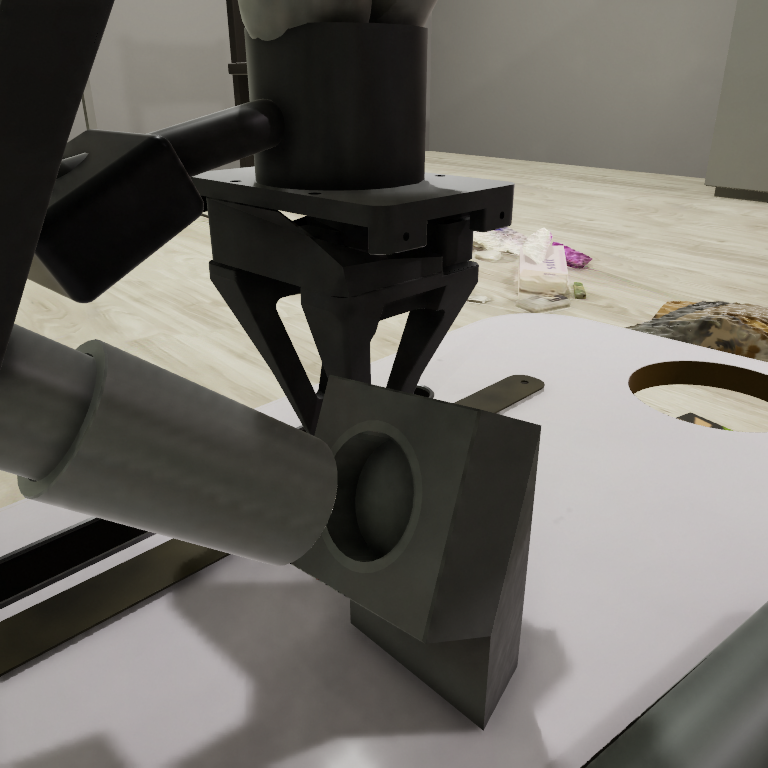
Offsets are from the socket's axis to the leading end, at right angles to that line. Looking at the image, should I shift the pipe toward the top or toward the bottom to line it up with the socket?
Shift it toward the top of the image.

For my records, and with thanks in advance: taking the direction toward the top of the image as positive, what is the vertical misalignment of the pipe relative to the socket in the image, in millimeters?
-2 mm

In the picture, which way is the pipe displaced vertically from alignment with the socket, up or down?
Down

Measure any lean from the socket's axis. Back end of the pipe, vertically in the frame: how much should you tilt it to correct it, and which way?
12°, down

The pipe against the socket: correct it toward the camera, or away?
away

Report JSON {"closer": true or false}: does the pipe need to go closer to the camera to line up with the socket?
{"closer": false}

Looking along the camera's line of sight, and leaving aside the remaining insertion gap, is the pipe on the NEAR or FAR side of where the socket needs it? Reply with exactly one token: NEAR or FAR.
NEAR
